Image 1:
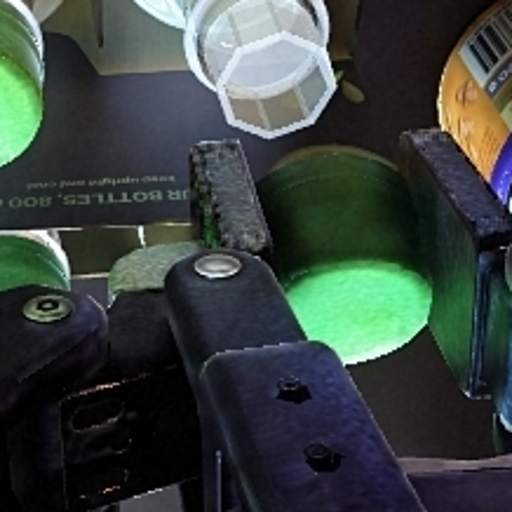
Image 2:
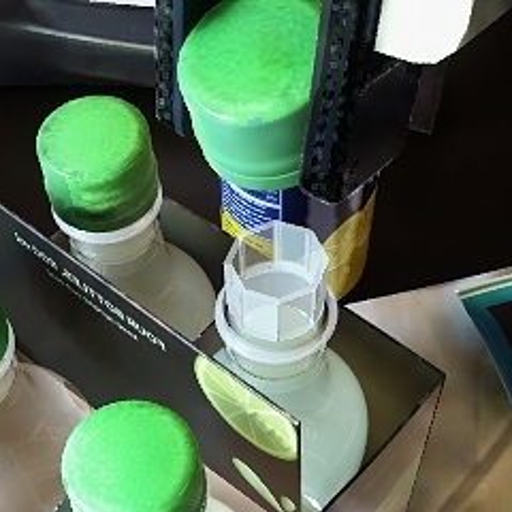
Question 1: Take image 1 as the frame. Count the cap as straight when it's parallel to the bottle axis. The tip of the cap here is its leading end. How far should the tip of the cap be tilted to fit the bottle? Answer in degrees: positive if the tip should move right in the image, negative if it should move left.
-7°
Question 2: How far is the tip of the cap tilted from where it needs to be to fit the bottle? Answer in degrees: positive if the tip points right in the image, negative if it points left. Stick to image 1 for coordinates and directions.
+7°
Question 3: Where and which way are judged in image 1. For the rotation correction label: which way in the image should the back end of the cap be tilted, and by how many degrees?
Right, 7°
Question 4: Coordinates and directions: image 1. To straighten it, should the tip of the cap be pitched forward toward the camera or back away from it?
The tip should be pitched back away from the camera.
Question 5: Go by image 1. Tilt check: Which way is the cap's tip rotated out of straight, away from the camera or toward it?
The tip is rotated 11° toward the camera.
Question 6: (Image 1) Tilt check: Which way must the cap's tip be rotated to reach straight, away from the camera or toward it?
The tip must be rotated 11° away from the camera.
